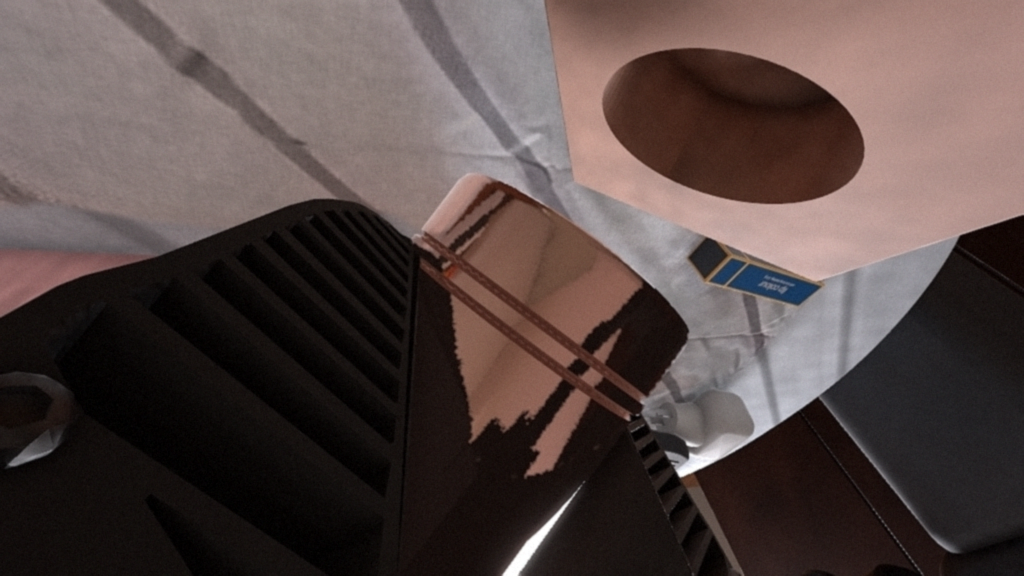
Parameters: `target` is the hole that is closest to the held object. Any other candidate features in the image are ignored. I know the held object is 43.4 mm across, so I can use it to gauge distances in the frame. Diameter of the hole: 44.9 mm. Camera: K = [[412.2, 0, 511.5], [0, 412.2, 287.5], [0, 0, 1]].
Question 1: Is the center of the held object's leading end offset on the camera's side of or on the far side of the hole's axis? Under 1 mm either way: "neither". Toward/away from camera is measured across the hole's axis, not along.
Camera's side
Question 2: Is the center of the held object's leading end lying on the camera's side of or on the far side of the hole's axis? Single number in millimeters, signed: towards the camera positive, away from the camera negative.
11.3
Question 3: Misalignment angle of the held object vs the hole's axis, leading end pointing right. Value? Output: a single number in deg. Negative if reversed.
9
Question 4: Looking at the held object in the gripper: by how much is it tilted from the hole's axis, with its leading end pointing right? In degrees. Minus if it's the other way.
9
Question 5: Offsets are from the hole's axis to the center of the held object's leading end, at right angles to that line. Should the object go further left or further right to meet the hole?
right
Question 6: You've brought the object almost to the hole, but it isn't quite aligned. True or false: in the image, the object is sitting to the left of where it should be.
True
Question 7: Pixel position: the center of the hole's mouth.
(713, 141)
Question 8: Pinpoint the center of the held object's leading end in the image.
(571, 257)
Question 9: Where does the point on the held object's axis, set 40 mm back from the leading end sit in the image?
(422, 459)
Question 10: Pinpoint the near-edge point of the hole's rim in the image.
(770, 61)
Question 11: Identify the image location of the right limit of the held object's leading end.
(687, 338)
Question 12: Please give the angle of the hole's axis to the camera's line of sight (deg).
60°
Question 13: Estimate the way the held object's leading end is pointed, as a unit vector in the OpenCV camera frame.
[0.60, -0.80, 0.03]
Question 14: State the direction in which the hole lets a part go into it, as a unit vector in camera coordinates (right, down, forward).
[0.46, -0.89, 0.04]
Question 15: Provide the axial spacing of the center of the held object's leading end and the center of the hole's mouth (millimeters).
32.9 mm
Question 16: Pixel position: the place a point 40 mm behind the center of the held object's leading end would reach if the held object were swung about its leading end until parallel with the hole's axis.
(456, 482)
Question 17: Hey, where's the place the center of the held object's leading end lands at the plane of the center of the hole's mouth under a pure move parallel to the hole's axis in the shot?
(663, 80)
